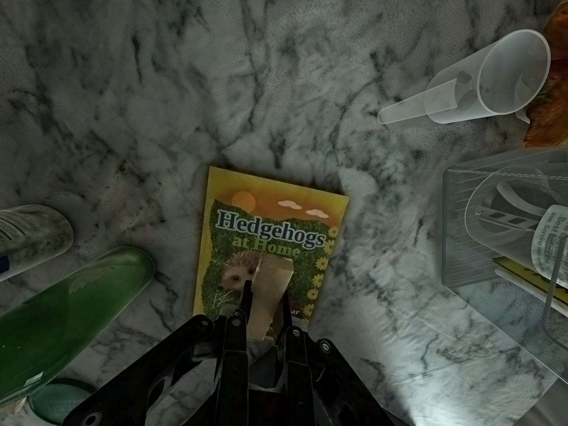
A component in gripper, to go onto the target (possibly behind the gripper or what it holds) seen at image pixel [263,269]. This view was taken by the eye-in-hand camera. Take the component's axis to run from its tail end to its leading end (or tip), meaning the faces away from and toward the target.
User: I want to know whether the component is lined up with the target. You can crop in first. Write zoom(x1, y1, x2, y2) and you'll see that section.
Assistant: zoom(120, 86, 460, 426)
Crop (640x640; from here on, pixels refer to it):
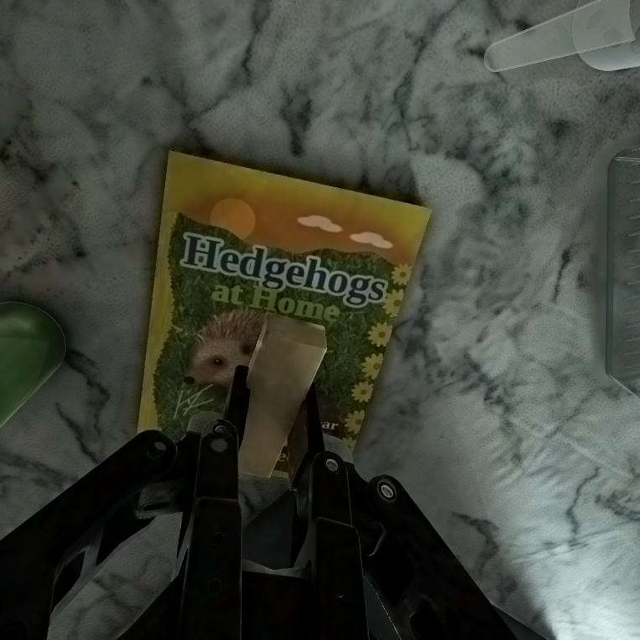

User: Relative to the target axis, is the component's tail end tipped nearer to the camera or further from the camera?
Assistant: Further

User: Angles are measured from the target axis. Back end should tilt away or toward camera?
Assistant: toward

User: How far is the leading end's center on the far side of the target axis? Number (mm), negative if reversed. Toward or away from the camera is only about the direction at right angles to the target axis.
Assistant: -3

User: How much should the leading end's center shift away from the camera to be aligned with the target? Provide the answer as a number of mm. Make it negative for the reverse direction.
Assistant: 3

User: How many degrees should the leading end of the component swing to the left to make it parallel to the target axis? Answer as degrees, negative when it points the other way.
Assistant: 0.0

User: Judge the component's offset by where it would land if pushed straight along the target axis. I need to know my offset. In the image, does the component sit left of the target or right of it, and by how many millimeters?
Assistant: Right of it, 2 mm

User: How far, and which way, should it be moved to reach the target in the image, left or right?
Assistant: 2 mm left

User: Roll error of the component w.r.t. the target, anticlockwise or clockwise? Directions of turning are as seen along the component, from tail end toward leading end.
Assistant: Clockwise

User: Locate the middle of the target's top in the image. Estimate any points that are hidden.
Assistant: [269, 345]

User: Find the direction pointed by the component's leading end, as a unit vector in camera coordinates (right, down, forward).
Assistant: [-0.05, -0.35, 0.93]

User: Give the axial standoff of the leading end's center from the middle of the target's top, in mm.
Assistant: 36

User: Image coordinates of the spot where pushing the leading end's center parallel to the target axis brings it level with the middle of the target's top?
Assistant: [273, 341]

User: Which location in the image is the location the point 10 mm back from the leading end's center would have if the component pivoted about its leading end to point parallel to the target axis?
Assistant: [269, 401]

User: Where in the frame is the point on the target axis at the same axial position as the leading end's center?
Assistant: [265, 390]
